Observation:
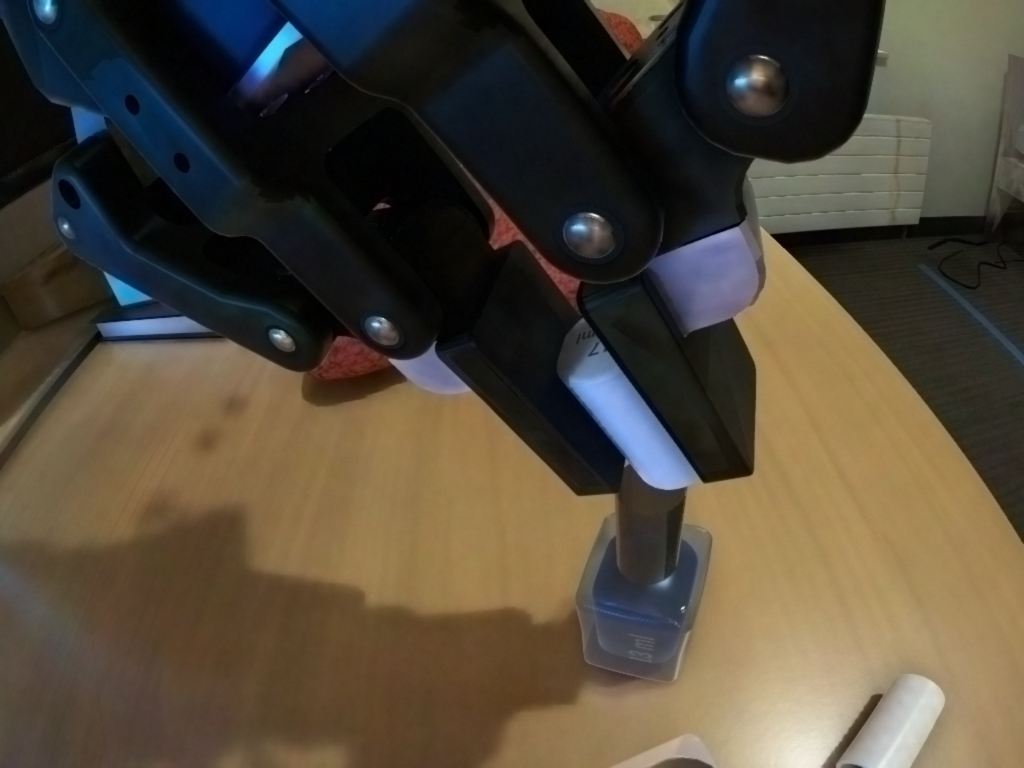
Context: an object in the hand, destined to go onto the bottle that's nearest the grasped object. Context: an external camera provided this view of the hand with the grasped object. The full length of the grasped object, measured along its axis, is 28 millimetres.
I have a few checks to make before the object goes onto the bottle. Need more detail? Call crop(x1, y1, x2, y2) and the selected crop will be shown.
crop(580, 390, 780, 590)
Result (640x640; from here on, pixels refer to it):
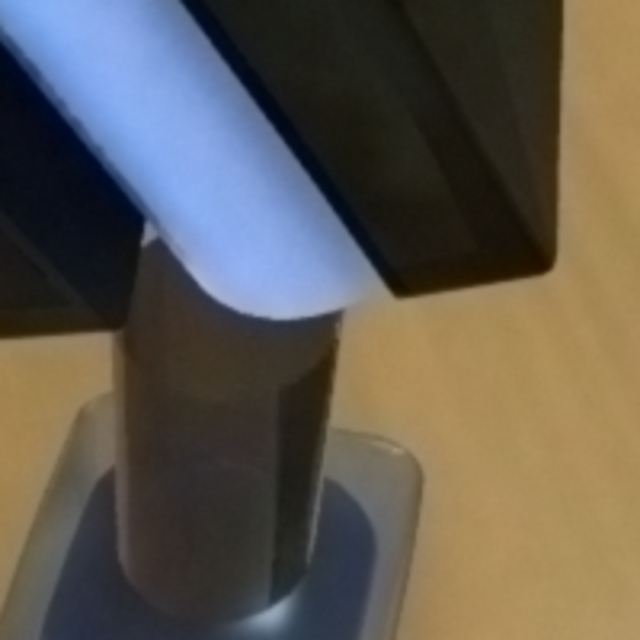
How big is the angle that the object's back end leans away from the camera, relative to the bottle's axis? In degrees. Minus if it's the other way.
-7
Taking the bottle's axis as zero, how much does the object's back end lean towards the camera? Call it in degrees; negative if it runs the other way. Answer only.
7
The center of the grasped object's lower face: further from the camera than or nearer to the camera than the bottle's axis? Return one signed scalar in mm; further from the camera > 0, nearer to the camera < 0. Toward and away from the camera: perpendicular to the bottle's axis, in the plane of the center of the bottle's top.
3.1
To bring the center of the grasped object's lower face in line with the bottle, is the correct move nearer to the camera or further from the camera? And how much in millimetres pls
nearer, 3.1 mm
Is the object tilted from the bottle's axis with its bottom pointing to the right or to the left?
right
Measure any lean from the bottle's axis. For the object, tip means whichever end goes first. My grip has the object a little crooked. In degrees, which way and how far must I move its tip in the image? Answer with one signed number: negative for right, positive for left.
25°
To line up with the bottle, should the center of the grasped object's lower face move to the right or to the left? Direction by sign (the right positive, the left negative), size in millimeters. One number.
-4.9
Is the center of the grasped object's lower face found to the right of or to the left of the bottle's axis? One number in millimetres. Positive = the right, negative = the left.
4.9
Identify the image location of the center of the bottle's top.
[226, 304]
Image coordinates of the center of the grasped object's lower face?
[322, 181]
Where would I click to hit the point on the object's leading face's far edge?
[317, 61]
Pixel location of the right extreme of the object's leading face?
[472, 143]
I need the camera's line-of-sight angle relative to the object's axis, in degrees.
42°
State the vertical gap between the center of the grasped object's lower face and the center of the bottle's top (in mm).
7.0 mm
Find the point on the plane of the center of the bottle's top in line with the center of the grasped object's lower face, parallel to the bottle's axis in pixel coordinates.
[315, 266]
